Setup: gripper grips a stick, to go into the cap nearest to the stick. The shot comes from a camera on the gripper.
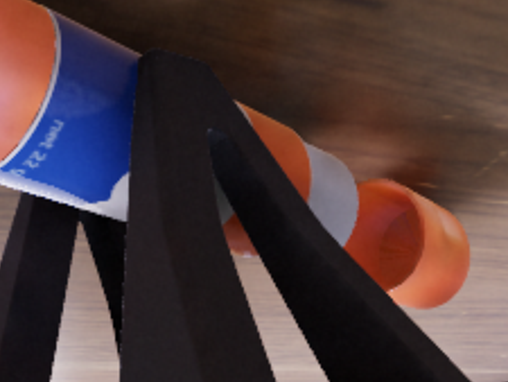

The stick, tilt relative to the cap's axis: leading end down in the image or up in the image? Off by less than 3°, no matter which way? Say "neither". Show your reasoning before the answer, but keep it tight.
Leading end at (309, 208)
50 mm back along its center line: (140, 141)
If it were straight, that would be at (143, 139)
The difference has a component of 3.1 px down in the image
At about 5.93 px/mm, that's 3.1 / 5.93 = 0.5 mm
Its back end leans asin(0.5 / 50) = 1° that way, so its leading end points up in the image
Answer: neither
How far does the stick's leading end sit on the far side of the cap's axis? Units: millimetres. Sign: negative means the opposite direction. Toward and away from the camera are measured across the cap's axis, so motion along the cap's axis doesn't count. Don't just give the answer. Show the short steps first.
Leading end at (309, 208), cap at (372, 234)
Gap along the axis ≈ 28.8 mm
Pushed straight in, it lands at (379, 236)
Its miss has a component of 6.8 px toward the camera
Scale that way ≈ 3.71 px/mm
Offset = 6.8 / 3.71 = 1.8 mm
Answer: -1.8
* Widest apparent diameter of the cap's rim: 109 px
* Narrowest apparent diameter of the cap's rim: 92 px
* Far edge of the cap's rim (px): (331, 217)
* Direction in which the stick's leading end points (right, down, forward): [0.66, 0.40, 0.63]
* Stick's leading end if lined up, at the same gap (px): (303, 205)
